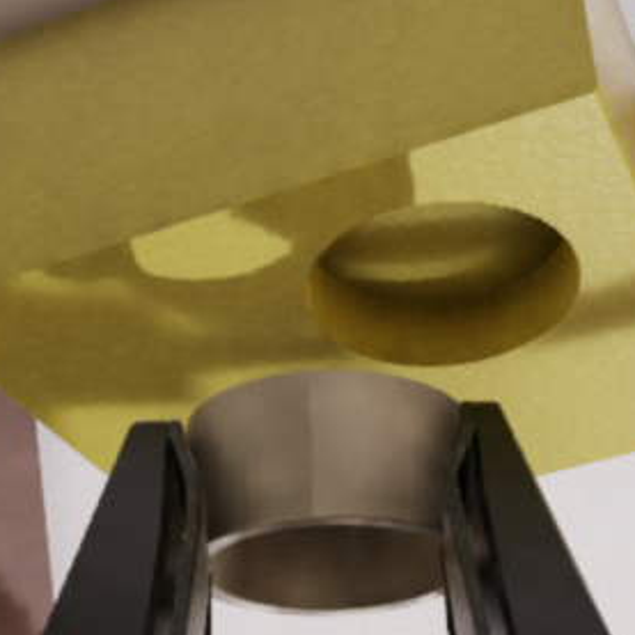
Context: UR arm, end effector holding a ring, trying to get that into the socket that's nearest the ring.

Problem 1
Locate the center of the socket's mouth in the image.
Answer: (443, 290)
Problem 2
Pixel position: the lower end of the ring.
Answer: (329, 433)
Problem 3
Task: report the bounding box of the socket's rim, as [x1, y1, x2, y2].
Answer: [305, 201, 579, 366]
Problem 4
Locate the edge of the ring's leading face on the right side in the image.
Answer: (471, 426)
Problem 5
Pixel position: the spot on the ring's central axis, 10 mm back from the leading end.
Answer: (332, 537)
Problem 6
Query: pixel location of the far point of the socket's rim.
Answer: (444, 366)
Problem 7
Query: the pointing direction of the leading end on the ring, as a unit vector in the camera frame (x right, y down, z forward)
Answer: [-0.05, -0.92, 0.39]
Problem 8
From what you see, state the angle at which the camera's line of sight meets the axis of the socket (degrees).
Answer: 54
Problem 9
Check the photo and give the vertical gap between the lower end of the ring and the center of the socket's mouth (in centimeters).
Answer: 1.49
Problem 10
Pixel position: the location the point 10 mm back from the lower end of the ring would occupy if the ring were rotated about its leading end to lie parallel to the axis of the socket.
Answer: (334, 532)
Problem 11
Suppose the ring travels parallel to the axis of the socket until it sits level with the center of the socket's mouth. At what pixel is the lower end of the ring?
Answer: (322, 298)
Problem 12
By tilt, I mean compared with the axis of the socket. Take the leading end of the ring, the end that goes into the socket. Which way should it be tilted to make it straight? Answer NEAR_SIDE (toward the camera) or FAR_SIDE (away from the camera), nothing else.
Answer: FAR_SIDE
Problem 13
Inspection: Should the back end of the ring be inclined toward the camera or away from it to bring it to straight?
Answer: The back end should be inclined 6° toward the camera.
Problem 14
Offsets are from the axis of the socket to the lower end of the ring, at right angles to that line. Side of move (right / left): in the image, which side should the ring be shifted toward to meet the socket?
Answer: Right
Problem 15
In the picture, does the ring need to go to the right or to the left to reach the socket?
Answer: It needs to go to the right.
